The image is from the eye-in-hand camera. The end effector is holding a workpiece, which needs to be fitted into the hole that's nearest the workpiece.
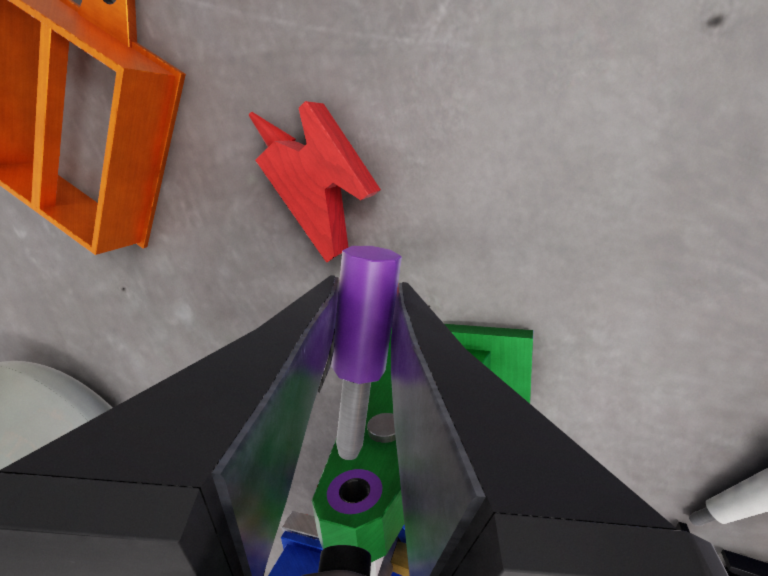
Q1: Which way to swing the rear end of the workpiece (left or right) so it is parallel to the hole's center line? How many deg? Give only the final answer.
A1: left, 12.3°
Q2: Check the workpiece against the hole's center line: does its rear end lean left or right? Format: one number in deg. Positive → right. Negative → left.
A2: 12.3
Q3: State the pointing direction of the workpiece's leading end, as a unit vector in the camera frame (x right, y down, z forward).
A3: [-0.13, 0.94, 0.32]
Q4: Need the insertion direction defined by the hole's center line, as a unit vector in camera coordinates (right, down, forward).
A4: [0.09, 0.94, 0.32]
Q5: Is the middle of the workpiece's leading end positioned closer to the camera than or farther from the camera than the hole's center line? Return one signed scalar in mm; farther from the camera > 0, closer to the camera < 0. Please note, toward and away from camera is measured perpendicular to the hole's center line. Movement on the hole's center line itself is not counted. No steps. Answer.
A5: -2.8
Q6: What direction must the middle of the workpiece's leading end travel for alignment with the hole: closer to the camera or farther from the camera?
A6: farther
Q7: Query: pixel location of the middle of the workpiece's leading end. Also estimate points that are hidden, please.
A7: (348, 453)
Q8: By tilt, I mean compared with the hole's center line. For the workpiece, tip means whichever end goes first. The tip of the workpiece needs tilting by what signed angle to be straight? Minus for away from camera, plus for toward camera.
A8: +2.8°
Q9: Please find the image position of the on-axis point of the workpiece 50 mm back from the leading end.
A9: (366, 300)
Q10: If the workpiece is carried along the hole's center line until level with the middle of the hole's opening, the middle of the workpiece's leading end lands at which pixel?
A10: (354, 497)
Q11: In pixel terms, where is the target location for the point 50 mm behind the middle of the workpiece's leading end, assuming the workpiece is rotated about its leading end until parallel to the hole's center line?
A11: (325, 299)
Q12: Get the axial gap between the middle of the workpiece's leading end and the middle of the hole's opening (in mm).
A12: 17.0 mm
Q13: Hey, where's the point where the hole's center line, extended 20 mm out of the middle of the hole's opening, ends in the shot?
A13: (347, 439)
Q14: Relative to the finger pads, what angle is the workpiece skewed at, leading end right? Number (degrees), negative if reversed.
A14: -0.5
